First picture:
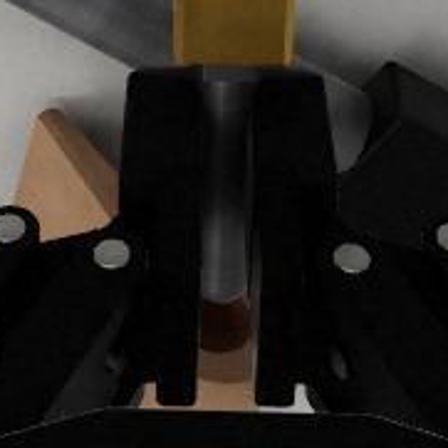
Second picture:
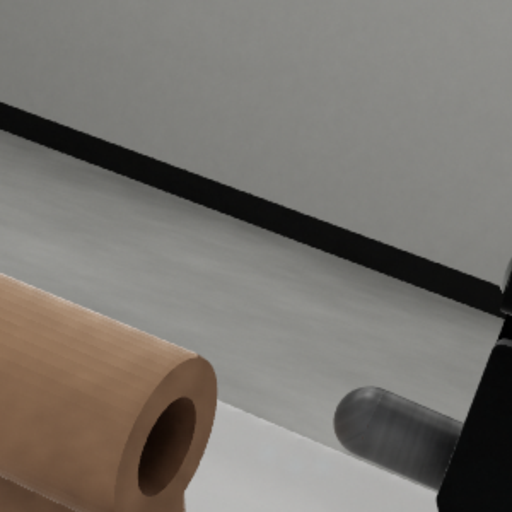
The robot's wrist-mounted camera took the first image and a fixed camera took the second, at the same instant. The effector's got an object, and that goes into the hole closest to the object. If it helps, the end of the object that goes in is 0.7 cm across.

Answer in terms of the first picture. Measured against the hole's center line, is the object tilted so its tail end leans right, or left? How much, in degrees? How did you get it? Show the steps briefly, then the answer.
Leading end at (219, 293)
30 mm back along its center line: (227, 82)
If it were straight, that would be at (290, 102)
The difference has a component of 66.5 px left
At about 9.34 px/mm, that's 66.5 / 9.34 = 7.1 mm
Its tail end leans asin(7.1 / 30) = 14° that way, so its leading end points right
Final answer: left, 14°
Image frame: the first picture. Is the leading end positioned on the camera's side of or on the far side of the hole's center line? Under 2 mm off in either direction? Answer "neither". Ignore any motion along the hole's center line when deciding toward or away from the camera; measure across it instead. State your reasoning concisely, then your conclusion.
The first picture: leading end at (219, 293), hole at (211, 315)
The second picture: leading end at (336, 407), hole at (167, 447)
Let g be the gap along the axis, d the offset away from the first picture's camera, and s the offset to the right in the first picture
s ≈ -0.1 mm
In the first picture it looks 2.6 mm out along the axis: 0.68 g + 0.74 d = 2.6
In the second picture it looks 13.7 mm out along the axis: 0.92 g - 0.01 d - 0.4 s = 13.7
Solving: g = 14.7 mm, d = -10.0 mm
Final answer: camera's side
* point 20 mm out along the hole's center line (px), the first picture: (253, 203)
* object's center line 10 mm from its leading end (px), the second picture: (430, 448)
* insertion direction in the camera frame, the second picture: [-0.83, -0.40, 0.40]
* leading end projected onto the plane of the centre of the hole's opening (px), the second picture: (208, 355)
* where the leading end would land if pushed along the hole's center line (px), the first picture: (187, 377)
